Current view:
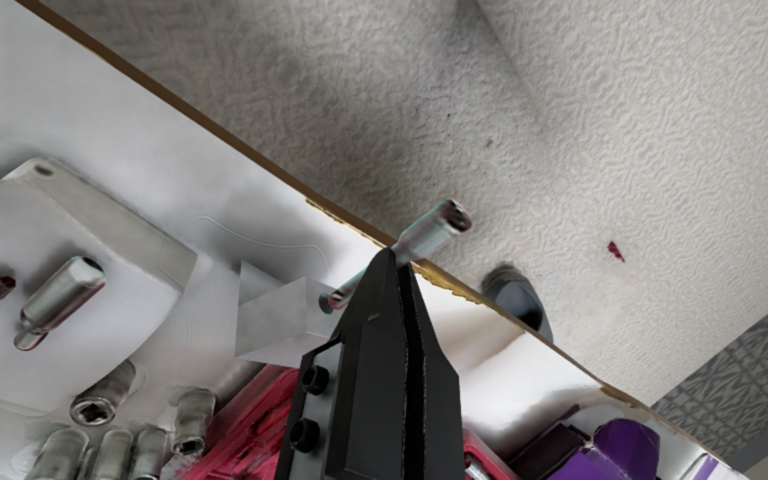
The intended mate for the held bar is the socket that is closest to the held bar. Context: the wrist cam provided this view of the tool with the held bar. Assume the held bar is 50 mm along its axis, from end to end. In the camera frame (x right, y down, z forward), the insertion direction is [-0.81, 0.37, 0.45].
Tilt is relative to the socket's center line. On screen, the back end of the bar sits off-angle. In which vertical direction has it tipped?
Up
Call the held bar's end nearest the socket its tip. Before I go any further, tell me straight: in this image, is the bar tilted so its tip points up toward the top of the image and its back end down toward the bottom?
No
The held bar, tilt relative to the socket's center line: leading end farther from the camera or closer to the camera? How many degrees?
1 deg farther
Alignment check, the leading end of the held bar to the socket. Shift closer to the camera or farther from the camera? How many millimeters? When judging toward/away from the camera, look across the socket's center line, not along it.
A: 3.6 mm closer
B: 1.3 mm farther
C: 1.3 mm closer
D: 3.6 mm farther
D
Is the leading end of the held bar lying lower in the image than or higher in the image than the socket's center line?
lower
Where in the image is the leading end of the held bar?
(333, 302)
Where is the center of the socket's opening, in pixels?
(326, 303)
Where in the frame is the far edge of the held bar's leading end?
(339, 300)
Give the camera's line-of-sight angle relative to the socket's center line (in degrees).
52
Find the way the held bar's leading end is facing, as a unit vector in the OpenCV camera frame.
[-0.72, 0.54, 0.44]
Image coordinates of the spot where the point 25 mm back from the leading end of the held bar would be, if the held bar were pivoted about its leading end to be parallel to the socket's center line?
(401, 276)
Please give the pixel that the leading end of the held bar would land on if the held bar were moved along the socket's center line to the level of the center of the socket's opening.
(320, 308)
